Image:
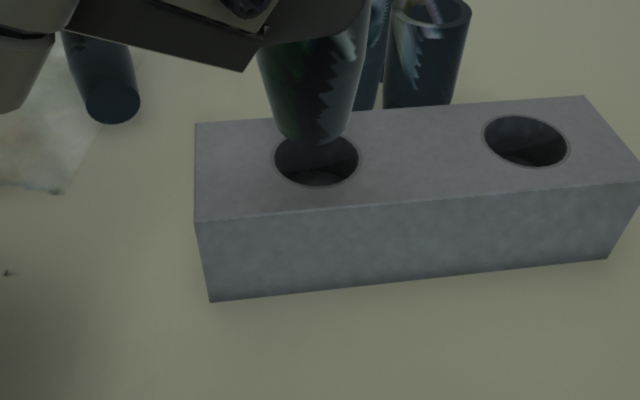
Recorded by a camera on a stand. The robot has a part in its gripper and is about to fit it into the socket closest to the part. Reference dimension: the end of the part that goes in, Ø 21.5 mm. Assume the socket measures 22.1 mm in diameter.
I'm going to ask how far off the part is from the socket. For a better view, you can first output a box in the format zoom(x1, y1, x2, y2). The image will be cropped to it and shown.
zoom(140, 0, 470, 330)
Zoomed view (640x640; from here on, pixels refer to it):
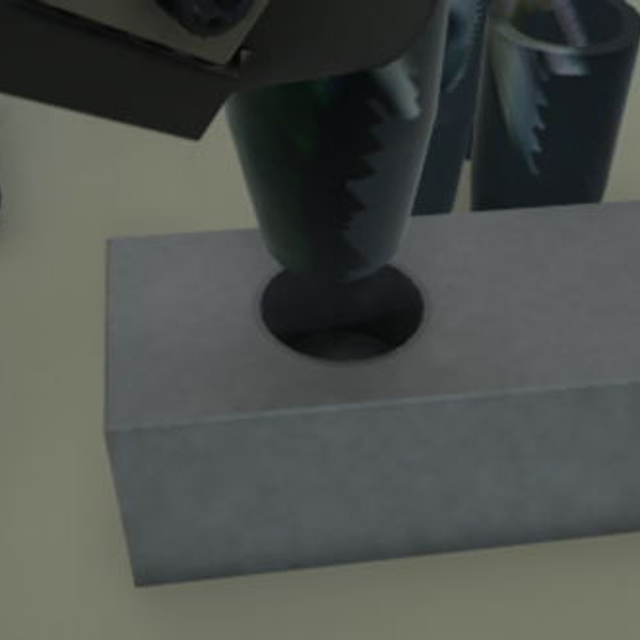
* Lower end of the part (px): (333, 220)
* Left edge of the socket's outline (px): (259, 303)
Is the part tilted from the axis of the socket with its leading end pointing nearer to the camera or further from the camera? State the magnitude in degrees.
Further, 19°
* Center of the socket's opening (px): (342, 304)
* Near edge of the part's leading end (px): (332, 284)
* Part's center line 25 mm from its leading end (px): (330, 84)
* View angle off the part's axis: 35°
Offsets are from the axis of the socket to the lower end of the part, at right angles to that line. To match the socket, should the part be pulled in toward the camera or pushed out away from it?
Pulled in
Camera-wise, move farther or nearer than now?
Nearer
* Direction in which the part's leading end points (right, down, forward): [0.00, 0.45, 0.90]
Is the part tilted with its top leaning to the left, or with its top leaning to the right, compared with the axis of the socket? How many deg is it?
Left, 1°
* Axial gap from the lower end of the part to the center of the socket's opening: 13.0 mm
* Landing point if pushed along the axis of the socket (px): (332, 298)
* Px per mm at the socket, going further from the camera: 4.8
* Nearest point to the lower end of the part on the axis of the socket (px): (344, 226)
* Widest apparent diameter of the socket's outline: 165 px
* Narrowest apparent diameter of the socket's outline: 107 px
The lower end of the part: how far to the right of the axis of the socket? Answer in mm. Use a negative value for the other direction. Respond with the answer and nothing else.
-1.4
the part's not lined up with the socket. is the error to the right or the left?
to the left
